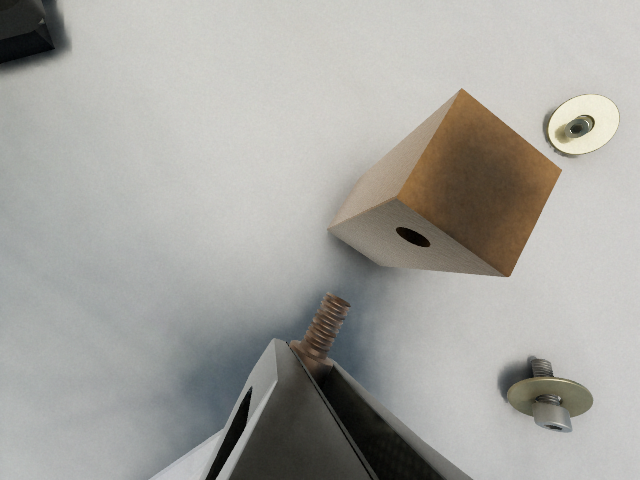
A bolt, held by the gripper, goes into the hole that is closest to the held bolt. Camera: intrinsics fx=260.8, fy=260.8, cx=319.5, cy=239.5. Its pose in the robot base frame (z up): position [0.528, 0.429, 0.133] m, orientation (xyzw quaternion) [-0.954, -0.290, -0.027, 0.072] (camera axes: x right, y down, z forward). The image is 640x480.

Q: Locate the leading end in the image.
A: [339, 297]

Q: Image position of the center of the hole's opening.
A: [412, 237]

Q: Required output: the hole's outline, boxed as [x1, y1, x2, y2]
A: [395, 226, 430, 247]

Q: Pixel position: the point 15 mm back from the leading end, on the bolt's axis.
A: [314, 348]

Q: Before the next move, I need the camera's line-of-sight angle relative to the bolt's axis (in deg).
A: 89°

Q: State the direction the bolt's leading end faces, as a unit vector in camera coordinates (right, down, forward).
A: [0.46, -0.87, 0.17]

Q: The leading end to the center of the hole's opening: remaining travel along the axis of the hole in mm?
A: 25.4 mm

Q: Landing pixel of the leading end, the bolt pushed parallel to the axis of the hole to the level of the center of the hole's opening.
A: [383, 223]

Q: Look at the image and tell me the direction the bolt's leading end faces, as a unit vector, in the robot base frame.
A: [-0.10, 0.99, -0.02]

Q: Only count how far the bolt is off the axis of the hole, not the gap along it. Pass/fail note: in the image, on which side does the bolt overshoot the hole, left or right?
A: Left

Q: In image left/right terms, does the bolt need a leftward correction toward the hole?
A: No

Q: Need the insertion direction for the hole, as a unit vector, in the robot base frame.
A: [-0.02, 1.00, 0.00]

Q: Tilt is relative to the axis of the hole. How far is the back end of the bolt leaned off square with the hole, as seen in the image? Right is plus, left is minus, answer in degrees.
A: 5°

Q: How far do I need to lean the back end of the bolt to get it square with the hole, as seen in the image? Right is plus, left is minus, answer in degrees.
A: -5°

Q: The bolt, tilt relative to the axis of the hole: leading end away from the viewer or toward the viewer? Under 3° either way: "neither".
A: neither

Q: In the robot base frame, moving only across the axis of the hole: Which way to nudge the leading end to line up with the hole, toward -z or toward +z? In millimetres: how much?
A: +z, 3.0 mm

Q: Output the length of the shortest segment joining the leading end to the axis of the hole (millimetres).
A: 9.0 mm
